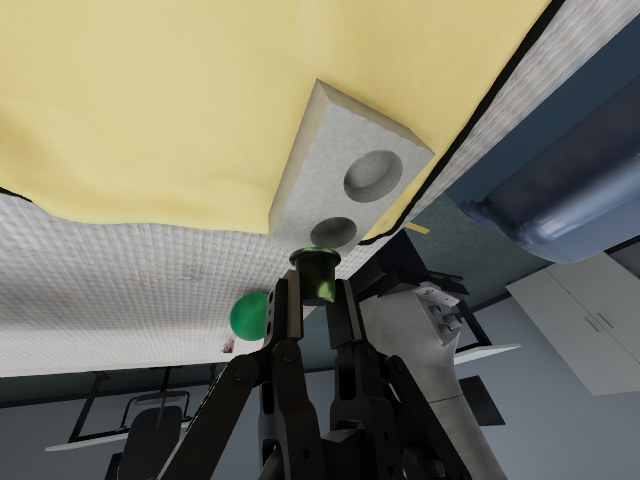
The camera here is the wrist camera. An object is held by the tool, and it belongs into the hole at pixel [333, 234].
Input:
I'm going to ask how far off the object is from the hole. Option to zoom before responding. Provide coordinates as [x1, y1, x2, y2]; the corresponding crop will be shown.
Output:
[220, 160, 370, 310]
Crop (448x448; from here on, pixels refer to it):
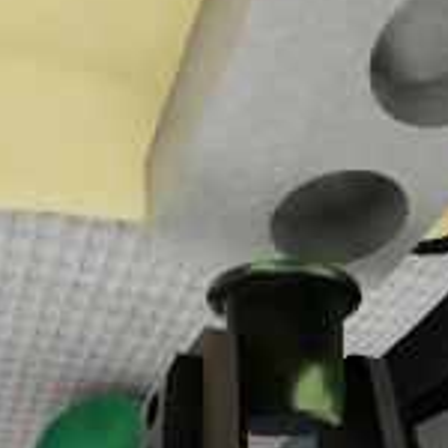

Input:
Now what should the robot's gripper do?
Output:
Swing the object's tail end 10 degrees right and 8 degrees towards the camera, pivoting on its leading end. Shift the object 16.8 mm right and 8.6 mm away from the camera. Then guide it straight in.
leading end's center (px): (284, 295)
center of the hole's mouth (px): (339, 221)
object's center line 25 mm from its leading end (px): (285, 407)
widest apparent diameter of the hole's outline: 142 px
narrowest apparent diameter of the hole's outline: 91 px
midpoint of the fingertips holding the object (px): (282, 390)
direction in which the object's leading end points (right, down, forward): [-0.02, -0.86, 0.51]
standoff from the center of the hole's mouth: 24.3 mm
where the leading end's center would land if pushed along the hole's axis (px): (269, 215)
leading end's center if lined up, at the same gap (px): (360, 299)
